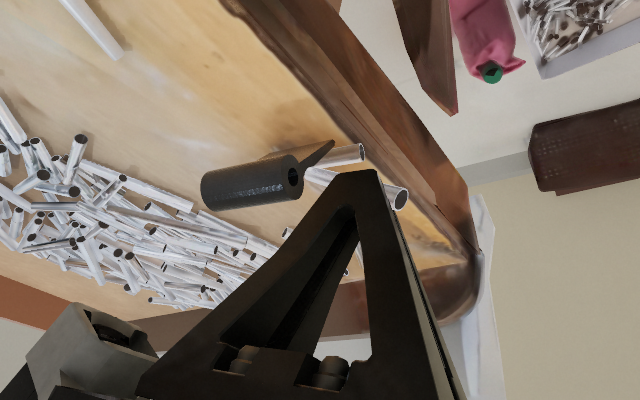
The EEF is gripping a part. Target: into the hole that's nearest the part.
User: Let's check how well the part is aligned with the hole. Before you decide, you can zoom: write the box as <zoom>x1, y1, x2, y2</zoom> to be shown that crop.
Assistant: <zoom>270, 130, 370, 230</zoom>
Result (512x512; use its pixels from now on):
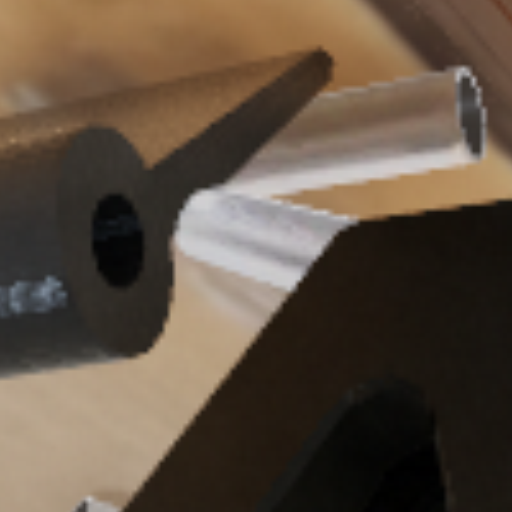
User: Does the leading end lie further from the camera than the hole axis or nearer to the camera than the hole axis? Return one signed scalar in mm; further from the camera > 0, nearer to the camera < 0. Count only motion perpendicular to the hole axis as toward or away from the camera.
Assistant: -0.5
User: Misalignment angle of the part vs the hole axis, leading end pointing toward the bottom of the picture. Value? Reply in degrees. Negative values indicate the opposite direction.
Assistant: -18.7
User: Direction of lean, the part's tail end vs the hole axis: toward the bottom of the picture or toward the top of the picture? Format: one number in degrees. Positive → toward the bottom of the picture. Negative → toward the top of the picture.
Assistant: 18.7
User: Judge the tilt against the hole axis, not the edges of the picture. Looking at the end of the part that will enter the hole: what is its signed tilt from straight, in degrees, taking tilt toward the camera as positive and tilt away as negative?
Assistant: -21.3°
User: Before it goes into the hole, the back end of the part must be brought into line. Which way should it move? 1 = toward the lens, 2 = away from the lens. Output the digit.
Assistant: 2
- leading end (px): (205, 222)
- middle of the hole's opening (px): (118, 240)
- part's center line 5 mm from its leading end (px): (254, 236)
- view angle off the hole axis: 61.9 deg
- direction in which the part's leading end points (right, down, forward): [-0.71, -0.25, 0.65]
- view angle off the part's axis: 46.4 deg
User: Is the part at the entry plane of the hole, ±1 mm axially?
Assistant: no
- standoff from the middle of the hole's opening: 7.7 mm
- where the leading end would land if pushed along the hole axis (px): (114, 238)
